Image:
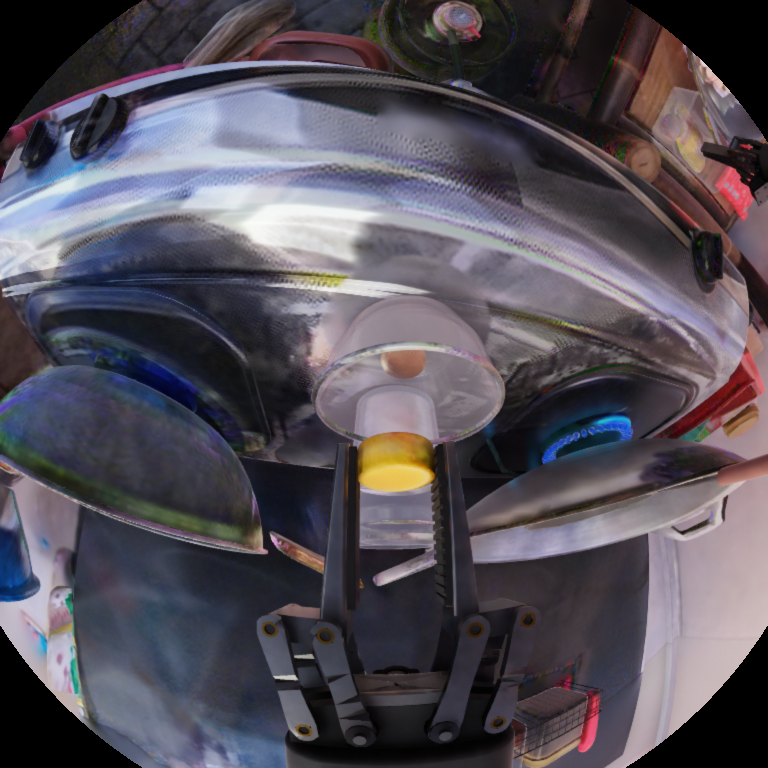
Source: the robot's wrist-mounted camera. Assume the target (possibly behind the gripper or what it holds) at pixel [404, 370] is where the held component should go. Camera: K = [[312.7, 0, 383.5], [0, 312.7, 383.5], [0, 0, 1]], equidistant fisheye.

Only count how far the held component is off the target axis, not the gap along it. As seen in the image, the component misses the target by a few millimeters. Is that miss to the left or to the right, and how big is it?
To the left, 4.8 mm
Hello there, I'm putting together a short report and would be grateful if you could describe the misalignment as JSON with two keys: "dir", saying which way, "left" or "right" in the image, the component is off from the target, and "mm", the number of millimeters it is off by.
{"dir": "left", "mm": 4.8}
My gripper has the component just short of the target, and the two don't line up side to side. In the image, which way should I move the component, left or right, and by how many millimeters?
Right, 4.8 mm
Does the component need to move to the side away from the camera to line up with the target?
Yes
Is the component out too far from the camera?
No
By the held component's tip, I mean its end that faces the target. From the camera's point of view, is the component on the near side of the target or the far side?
The near side.
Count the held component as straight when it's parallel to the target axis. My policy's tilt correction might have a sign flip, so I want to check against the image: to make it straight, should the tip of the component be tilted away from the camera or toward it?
The tip should be tilted toward the camera.
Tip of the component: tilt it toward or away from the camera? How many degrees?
Toward, 5.1°
